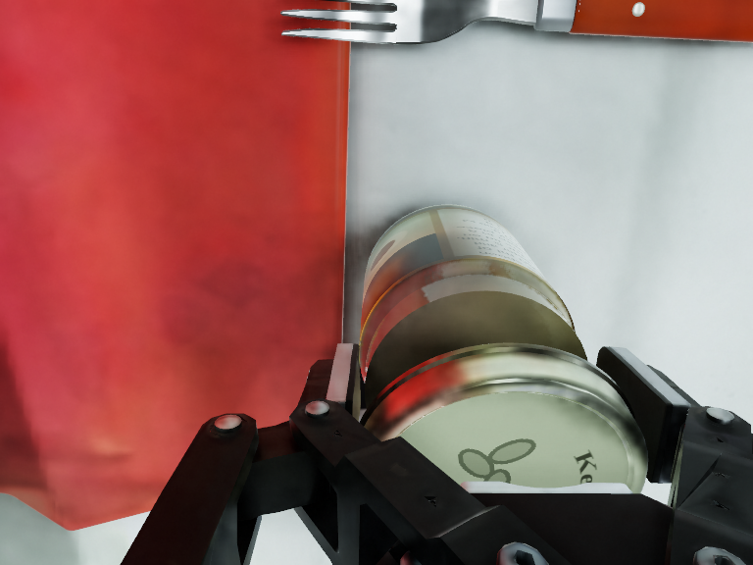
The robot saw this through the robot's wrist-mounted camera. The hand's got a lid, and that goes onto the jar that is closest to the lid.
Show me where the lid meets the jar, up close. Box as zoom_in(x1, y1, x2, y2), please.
zoom_in(260, 125, 700, 565)
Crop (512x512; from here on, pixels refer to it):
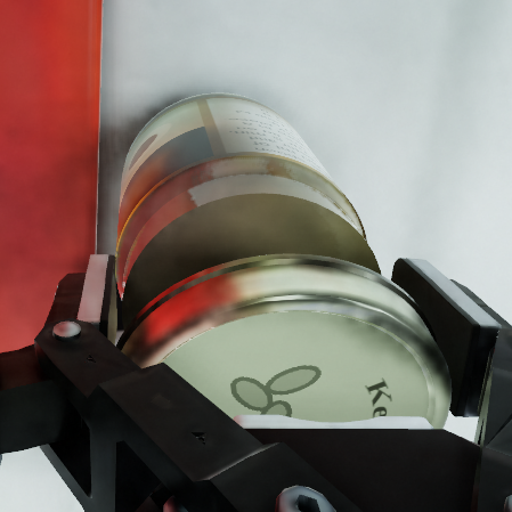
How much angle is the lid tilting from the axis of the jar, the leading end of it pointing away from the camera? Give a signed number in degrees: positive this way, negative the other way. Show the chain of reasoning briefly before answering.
Leading end at [269, 383]
10 mm back along its center line: [278, 420]
If it were straight, that would be at [278, 416]
The difference has a component of 3.8 px away from the camera
At about 3.5 px/mm, that's 3.8 / 3.5 = 1.1 mm
Its rear end leans asin(1.1 / 10) = 6° that way, so its leading end points towards the camera
Answer: -6
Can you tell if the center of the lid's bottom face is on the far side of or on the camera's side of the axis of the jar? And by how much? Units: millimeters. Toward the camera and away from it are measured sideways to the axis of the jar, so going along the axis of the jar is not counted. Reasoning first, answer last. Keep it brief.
Leading end at [269, 383], jar at [251, 311]
Gap along the axis ≈ 19.5 mm
Pushed straight on, it lands at [254, 331]
Its miss has a component of 20.0 px away from the camera
Scale that way ≈ 3.16 px/mm
Offset = 20.0 / 3.16 = 6.3 mm
Answer: Far side, 6.3 mm
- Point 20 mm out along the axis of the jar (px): [266, 363]
